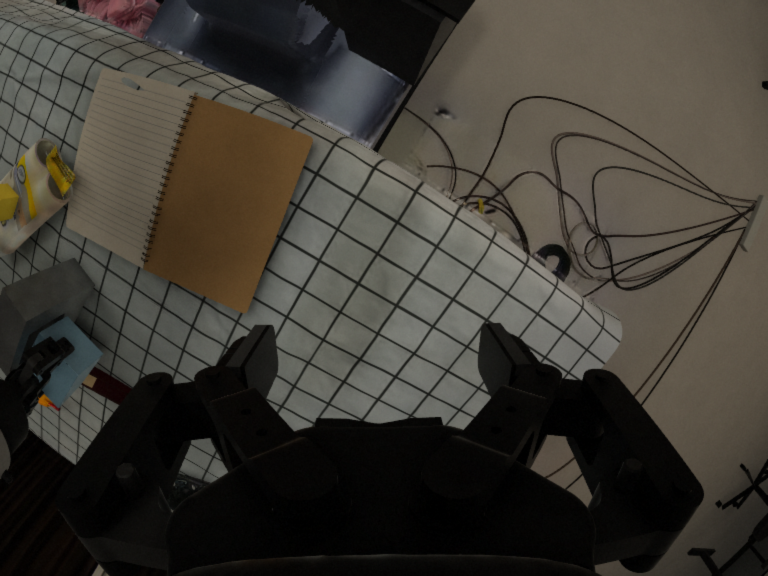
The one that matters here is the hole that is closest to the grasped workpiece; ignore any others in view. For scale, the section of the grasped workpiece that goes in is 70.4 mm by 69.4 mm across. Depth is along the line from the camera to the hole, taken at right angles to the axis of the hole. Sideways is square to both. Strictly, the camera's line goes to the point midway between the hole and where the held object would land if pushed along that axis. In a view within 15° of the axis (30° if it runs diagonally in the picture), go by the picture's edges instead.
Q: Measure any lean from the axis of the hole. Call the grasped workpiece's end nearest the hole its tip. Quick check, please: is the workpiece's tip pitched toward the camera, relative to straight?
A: Yes
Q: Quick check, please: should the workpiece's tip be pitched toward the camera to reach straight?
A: No
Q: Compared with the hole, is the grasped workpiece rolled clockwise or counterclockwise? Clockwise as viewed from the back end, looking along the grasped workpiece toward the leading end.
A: Clockwise
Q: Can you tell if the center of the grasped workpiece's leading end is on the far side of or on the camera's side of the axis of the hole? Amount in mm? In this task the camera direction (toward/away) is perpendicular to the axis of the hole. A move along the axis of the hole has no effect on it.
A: Hard to tell from this view: probably between 4 mm to the camera's side and 15 mm to the far side. I'd look again from closer, or from another side.
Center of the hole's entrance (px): (41, 338)
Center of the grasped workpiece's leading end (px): (43, 341)
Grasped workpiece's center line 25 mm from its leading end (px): (56, 355)
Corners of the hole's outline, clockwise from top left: (29, 333), (66, 312), (51, 342), (18, 365)
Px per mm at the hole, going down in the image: 0.7
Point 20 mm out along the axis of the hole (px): (50, 350)
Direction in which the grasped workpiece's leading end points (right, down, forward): [-0.65, -0.70, -0.31]
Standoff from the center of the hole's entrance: 4 mm
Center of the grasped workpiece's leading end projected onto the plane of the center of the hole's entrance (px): (41, 338)
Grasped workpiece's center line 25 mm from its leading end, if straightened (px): (55, 355)
